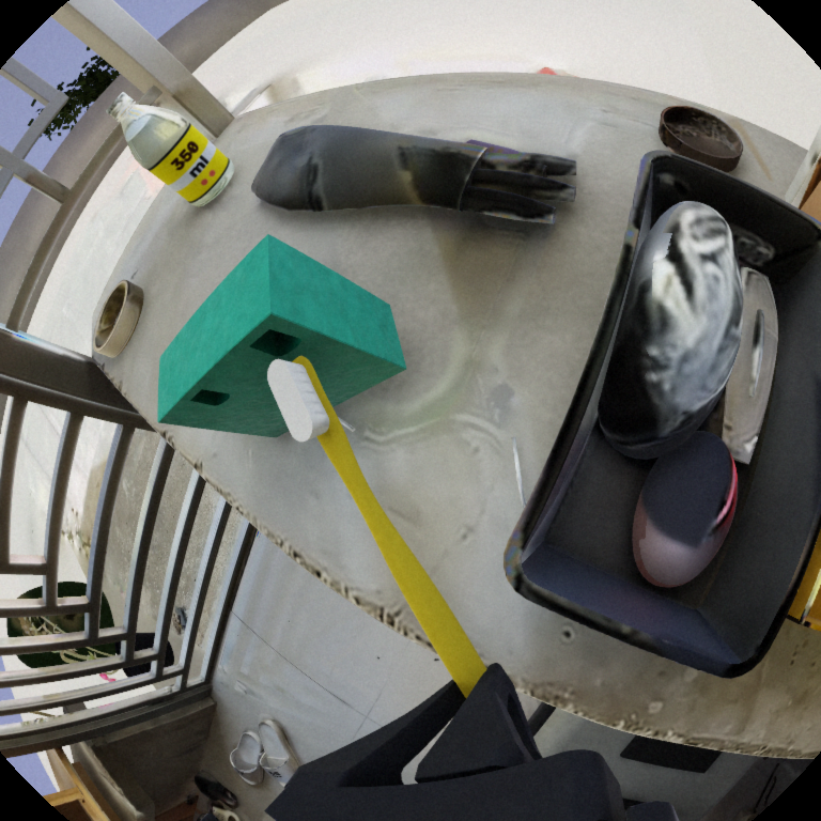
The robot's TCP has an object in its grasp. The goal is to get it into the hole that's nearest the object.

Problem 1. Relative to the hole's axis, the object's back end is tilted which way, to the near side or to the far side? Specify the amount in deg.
Far side, 2°

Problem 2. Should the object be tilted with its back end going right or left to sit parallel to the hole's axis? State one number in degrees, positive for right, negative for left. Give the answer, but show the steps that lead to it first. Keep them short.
Leading end at (285, 360)
50 mm back along its center line: (348, 491)
If it were straight, that would be at (306, 504)
The difference has a component of 44.5 px right
At about 3.16 px/mm, that's 44.5 / 3.16 = 14.1 mm
Its back end leans asin(14.1 / 50) = 16° that way, so its leading end points left
Answer: -16

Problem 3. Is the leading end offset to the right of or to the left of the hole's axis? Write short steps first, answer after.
Leading end at (285, 360), hole at (276, 344)
Gap along the axis ≈ 7.6 mm
Pushed straight in, it lands at (283, 342)
Its miss has a component of 7.1 px right
Scale that way ≈ 2.74 px/mm
Offset = 7.1 / 2.74 = 2.6 mm
Answer: Right

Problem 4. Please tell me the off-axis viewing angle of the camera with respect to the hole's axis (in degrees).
58°

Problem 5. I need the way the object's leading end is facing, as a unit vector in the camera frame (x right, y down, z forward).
[-0.48, -0.86, 0.17]

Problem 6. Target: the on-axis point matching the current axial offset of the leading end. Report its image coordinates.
(278, 362)
